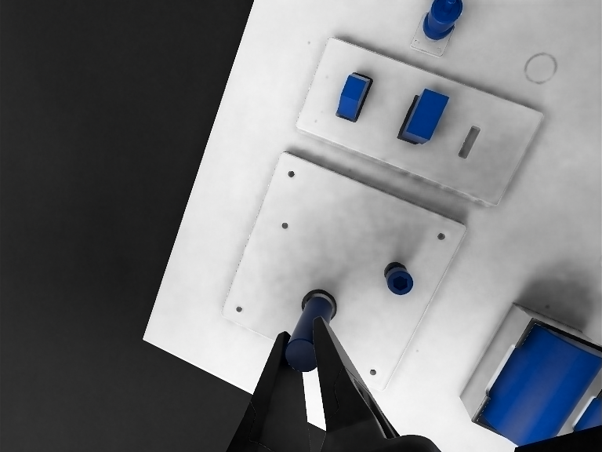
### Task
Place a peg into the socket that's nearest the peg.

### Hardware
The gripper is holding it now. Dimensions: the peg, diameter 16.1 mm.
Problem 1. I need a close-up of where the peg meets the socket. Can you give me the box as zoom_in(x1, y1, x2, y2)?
zoom_in(270, 280, 370, 380)
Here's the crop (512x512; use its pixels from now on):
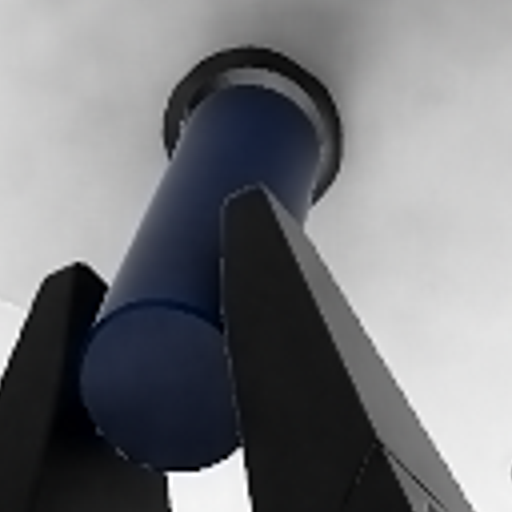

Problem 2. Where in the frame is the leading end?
[252, 149]

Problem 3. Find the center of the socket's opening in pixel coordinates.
[252, 137]

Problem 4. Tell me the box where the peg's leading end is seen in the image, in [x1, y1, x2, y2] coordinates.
[184, 82, 321, 214]

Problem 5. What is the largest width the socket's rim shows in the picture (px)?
147

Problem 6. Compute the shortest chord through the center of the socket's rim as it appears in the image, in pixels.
137

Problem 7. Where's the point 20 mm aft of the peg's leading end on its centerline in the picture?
[223, 229]

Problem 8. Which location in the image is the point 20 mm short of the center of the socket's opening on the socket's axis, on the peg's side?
[232, 211]

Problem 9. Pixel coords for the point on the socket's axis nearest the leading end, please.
[250, 146]

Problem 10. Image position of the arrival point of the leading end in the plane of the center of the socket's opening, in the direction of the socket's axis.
[254, 140]

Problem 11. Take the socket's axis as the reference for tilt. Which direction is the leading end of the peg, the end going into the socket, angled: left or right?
right

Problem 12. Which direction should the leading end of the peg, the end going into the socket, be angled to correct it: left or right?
left

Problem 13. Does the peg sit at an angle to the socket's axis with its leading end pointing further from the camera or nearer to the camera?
Nearer
